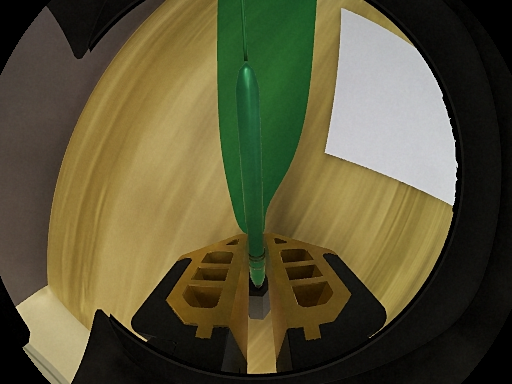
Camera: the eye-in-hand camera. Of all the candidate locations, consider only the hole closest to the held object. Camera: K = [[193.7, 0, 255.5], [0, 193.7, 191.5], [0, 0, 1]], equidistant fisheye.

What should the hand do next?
Shift the held object 1.8 mm to the left and 3.4 mm further from the camera. Then push it straight in.
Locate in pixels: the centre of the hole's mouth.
(255, 284)
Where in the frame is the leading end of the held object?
(258, 287)
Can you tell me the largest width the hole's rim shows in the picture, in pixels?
18 px
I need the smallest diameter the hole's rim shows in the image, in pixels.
15 px
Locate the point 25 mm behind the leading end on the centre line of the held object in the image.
(257, 267)
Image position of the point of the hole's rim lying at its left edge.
(246, 284)
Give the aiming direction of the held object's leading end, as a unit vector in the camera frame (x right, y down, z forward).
[0.04, 0.83, 0.56]
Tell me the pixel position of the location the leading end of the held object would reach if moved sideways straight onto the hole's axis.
(255, 283)
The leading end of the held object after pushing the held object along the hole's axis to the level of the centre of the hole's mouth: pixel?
(258, 288)
